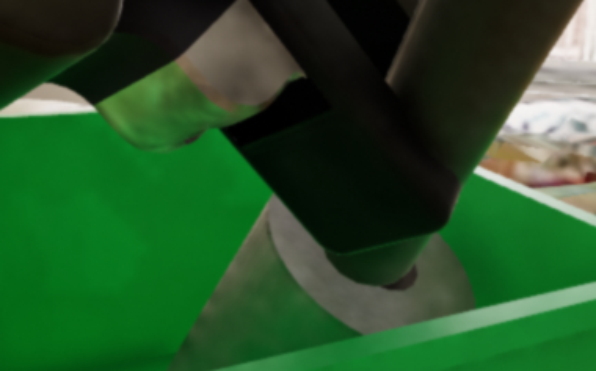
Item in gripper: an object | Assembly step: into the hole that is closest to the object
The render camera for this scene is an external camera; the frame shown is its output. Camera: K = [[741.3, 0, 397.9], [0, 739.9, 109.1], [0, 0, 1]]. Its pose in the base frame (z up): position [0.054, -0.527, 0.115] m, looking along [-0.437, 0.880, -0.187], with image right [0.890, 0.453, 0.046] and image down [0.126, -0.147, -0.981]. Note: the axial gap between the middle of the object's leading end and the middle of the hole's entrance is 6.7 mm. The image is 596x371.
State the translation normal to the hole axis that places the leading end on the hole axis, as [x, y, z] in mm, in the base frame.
[-0.1, 10.3, 0.0]
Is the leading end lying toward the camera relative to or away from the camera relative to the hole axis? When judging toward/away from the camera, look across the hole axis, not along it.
toward
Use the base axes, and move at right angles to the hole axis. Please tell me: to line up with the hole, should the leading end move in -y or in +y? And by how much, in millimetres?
10.3 mm +y
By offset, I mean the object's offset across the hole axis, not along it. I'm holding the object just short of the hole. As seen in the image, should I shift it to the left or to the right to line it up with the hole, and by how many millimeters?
To the right, 2.1 mm
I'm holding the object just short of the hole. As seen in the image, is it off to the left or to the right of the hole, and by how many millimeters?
To the left, 2.1 mm
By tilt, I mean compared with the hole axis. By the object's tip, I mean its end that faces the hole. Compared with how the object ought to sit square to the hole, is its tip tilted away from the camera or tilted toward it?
Away from the camera
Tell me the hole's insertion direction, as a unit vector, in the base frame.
[-0.52, 0.00, -0.85]
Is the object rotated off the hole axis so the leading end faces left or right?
right
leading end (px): (366, 246)
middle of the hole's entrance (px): (376, 253)
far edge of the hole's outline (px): (390, 233)
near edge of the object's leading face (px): (342, 281)
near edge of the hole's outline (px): (360, 277)
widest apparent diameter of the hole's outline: 94 px
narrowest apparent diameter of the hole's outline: 52 px
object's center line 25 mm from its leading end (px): (416, 152)
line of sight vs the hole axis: 57.1 deg
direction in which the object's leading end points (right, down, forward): [-0.31, 0.65, 0.70]
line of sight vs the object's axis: 35.2 deg
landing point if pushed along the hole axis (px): (346, 274)
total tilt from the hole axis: 22.4 deg
